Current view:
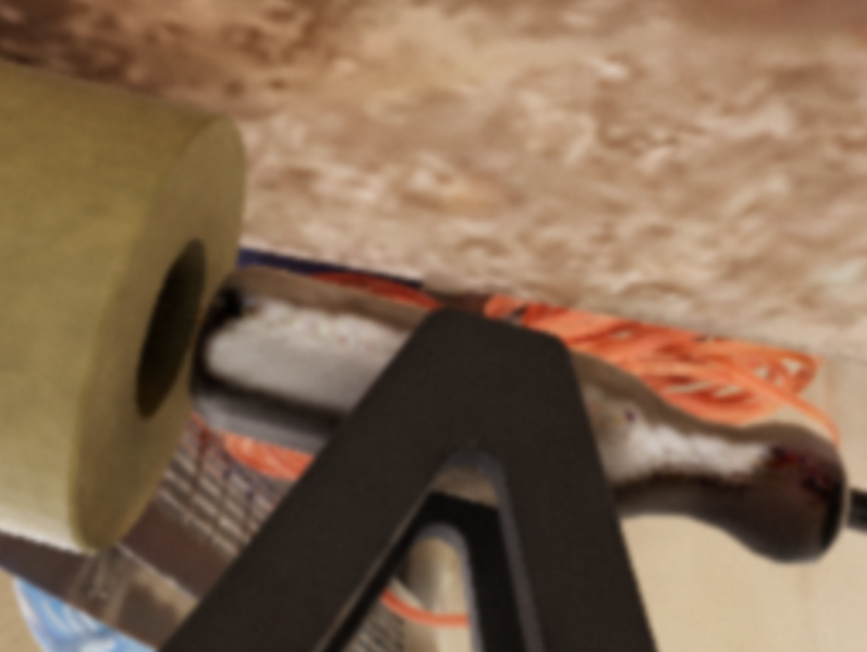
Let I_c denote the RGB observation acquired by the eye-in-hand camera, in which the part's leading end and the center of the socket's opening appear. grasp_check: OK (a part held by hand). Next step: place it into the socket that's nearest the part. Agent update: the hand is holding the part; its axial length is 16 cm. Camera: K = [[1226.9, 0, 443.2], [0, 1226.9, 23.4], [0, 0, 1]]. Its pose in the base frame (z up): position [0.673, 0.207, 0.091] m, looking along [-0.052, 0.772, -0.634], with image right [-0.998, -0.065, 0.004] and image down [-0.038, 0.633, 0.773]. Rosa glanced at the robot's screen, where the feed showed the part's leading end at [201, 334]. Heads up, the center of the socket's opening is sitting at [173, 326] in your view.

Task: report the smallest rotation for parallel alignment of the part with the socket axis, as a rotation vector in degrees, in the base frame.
[0, 1, 1]
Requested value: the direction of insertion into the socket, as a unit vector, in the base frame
[0.97, 0.00, -0.24]
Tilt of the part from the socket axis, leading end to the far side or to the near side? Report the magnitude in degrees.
Near side, 1°
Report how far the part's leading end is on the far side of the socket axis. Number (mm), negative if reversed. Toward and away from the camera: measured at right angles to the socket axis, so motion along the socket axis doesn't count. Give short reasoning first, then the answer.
Leading end at [201, 334], socket at [173, 326]
Gap along the axis ≈ 2.8 mm
Pushed straight in, it lands at [176, 328]
Its miss has a component of 3.7 px to the far side
Scale that way ≈ 2.3 px/mm
Offset = 3.7 / 2.3 = 1.6 mm
Final answer: +1.6
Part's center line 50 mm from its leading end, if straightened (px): [656, 454]
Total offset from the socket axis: 1.6 mm
